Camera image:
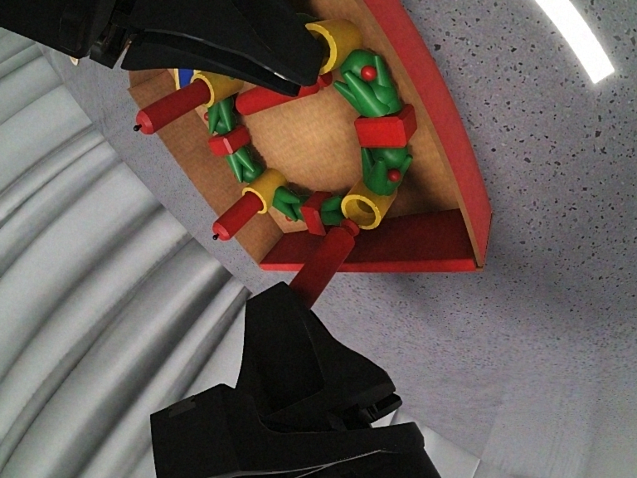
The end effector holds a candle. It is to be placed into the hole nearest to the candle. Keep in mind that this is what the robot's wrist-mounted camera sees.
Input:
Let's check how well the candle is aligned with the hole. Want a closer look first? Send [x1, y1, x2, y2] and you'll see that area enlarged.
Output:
[300, 170, 410, 280]
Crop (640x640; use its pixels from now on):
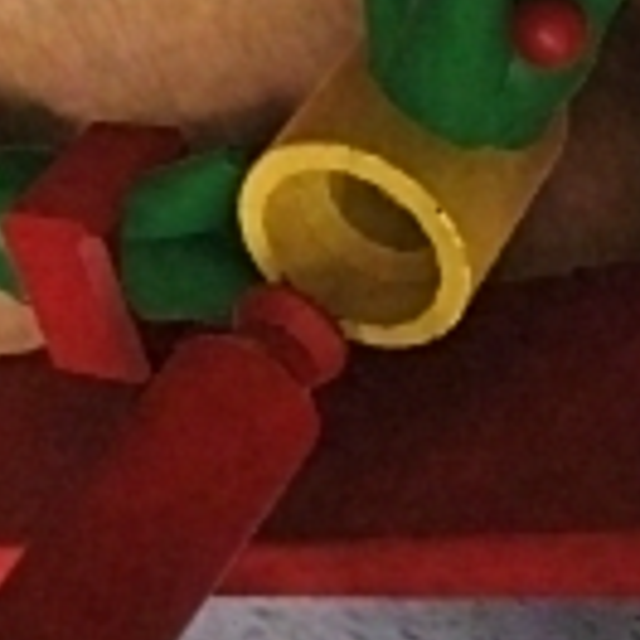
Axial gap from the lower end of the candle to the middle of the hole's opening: 1.2 mm
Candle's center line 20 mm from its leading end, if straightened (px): [200, 459]
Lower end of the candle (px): [299, 322]
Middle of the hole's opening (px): [350, 249]
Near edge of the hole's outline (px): [390, 193]
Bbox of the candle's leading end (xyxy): [246, 277, 352, 365]
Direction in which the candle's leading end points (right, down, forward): [0.55, -0.71, 0.43]
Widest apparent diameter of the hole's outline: 198 px
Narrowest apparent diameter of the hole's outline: 132 px
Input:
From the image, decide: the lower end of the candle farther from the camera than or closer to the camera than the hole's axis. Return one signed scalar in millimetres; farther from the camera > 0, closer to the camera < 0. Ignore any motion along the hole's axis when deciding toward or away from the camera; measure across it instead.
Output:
11.7
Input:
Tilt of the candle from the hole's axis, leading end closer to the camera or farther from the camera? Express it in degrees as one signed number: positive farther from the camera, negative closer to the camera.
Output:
-8
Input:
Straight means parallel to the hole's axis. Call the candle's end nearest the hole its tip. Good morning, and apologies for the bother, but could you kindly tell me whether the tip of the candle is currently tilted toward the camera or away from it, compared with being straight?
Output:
Toward
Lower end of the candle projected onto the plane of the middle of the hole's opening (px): [304, 314]
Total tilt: 8 deg
